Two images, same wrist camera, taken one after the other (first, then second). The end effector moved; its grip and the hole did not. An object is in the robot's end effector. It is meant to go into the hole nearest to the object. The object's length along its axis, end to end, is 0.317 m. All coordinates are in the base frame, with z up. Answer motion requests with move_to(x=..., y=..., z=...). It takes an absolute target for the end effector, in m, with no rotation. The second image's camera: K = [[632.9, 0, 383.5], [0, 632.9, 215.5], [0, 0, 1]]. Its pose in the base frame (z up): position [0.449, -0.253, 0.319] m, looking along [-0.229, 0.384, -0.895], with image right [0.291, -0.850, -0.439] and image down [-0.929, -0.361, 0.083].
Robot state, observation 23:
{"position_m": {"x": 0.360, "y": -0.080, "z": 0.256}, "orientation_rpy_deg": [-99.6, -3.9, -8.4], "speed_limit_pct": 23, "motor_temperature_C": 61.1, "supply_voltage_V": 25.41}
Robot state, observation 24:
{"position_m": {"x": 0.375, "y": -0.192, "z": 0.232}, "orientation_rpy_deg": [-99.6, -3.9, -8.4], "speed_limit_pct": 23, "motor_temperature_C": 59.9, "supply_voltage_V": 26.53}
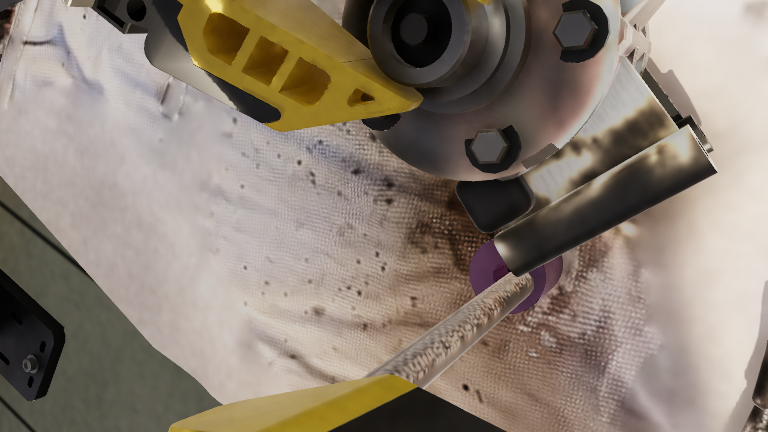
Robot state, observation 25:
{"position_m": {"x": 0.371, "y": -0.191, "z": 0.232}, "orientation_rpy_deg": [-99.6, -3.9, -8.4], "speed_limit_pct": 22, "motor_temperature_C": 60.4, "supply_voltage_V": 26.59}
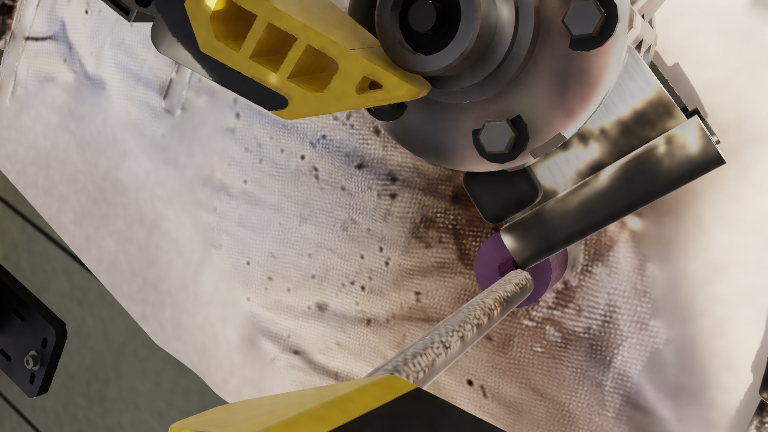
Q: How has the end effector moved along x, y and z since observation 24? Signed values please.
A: {"x": -0.004, "y": 0.001, "z": 0.000}

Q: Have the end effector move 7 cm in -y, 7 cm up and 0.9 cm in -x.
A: move_to(x=0.362, y=-0.261, z=0.302)
